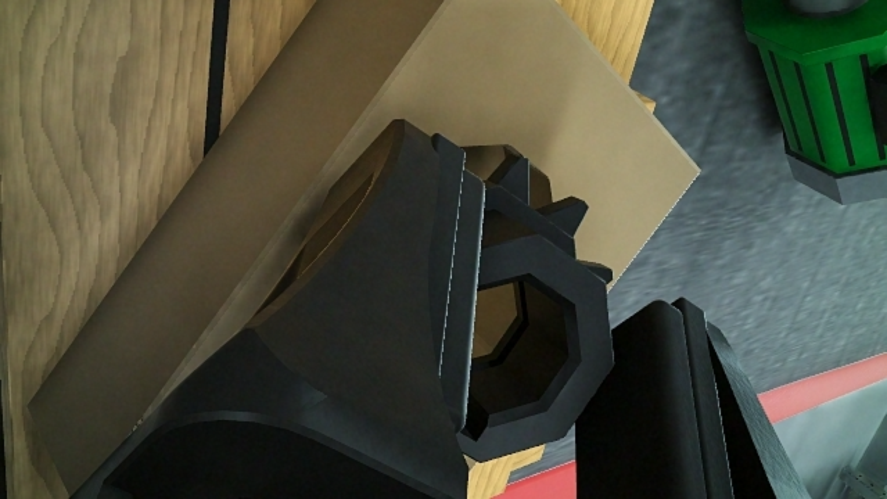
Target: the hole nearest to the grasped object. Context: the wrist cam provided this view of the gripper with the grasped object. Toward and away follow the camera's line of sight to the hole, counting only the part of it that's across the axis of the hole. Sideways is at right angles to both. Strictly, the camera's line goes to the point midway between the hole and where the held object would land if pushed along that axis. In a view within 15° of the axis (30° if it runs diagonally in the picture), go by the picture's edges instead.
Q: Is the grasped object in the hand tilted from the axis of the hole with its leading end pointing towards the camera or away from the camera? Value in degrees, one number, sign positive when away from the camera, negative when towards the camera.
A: +27
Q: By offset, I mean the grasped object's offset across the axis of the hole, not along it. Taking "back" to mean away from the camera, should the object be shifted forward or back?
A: back
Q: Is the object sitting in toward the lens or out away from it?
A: in
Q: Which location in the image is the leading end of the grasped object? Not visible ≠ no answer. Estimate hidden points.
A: (458, 304)
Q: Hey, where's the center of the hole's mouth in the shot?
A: (439, 282)
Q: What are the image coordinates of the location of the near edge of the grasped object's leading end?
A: (343, 200)
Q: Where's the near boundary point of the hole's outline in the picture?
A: (356, 207)
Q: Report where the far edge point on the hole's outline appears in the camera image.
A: (503, 341)
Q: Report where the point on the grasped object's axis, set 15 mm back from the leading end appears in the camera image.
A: (485, 329)
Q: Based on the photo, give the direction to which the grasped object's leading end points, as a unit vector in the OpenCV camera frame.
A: [-0.30, -0.23, 0.93]
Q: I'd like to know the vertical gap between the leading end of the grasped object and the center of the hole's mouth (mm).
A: 16.2
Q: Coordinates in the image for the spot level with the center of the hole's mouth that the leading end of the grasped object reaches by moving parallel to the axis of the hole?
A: (409, 259)
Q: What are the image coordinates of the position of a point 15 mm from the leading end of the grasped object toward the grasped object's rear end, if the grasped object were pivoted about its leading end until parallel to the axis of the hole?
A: (508, 350)
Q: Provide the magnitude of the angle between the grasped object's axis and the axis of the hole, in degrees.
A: 27
